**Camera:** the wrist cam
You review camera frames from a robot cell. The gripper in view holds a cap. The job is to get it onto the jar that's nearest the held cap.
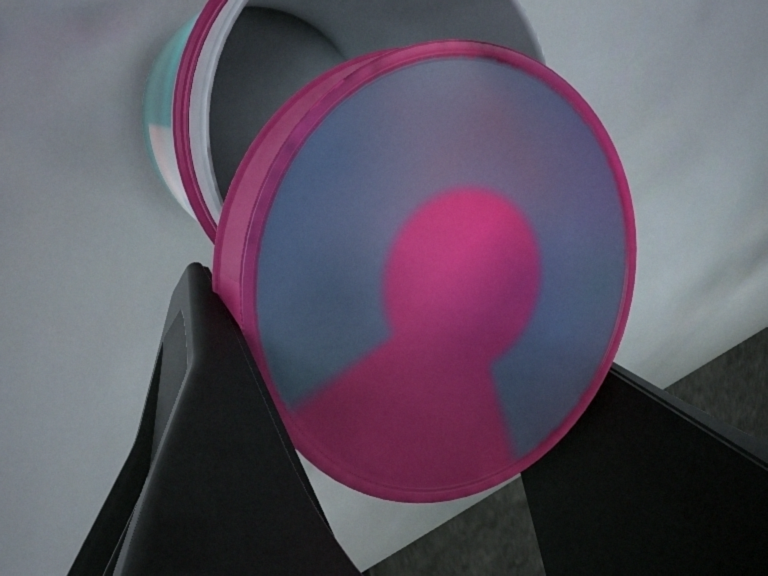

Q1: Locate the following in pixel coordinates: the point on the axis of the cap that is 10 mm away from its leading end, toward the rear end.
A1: (458, 280)
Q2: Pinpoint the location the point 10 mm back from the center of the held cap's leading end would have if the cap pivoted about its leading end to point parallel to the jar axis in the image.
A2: (457, 285)
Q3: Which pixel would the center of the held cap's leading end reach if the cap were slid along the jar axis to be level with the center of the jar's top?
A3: (399, 259)
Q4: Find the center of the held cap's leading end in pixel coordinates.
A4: (426, 271)
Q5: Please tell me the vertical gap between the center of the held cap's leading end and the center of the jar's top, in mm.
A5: 10.4 mm
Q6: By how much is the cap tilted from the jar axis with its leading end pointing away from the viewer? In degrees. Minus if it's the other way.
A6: -0.2
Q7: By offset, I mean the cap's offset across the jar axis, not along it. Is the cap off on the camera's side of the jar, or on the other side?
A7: the other side
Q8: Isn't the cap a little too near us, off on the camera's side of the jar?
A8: No
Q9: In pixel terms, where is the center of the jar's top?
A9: (399, 135)
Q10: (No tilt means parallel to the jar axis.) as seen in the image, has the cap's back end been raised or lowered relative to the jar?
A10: it's been raised.
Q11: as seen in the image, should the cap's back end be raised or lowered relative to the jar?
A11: it should be lowered.
